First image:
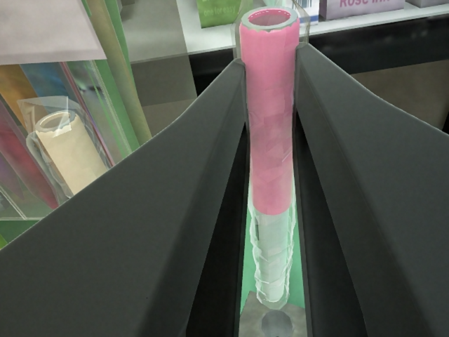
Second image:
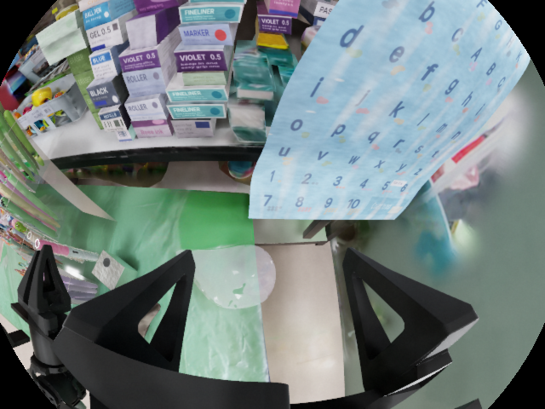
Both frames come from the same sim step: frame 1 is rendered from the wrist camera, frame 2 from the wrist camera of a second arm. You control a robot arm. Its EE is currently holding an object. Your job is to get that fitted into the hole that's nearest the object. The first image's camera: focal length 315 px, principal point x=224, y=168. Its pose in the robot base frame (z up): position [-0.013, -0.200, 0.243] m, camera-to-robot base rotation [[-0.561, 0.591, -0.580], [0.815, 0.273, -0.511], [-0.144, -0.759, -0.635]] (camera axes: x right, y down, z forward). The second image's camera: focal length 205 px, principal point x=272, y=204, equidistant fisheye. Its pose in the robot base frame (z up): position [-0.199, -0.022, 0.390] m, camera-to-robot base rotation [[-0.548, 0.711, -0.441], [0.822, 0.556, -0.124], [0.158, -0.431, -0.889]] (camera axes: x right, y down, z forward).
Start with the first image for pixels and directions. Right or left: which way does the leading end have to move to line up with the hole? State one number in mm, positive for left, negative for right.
-0.5
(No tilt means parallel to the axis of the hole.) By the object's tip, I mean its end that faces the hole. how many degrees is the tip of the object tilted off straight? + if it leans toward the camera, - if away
-7°
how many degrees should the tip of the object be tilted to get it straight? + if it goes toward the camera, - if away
+7°
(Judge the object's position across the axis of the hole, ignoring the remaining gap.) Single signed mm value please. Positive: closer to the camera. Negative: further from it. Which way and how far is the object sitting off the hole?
-1.8
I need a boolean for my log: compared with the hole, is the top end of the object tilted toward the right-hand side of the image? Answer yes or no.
yes
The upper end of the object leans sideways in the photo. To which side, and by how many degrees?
Right, 2°
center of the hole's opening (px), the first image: x=276, y=325
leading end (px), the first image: x=272, y=294
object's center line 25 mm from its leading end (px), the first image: x=272, y=272
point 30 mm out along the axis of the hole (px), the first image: x=274, y=299
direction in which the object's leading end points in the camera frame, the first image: [0.12, 0.68, 0.72]
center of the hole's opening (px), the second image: x=106, y=262
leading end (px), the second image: x=96, y=257
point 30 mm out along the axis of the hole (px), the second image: x=97, y=258
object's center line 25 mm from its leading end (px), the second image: x=88, y=255
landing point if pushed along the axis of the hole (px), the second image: x=106, y=261
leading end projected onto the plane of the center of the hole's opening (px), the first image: x=275, y=322
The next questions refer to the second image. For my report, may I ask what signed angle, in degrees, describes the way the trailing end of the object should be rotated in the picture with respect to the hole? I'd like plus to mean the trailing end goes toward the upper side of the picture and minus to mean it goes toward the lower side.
+7°
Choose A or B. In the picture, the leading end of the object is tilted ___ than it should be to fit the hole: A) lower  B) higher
B
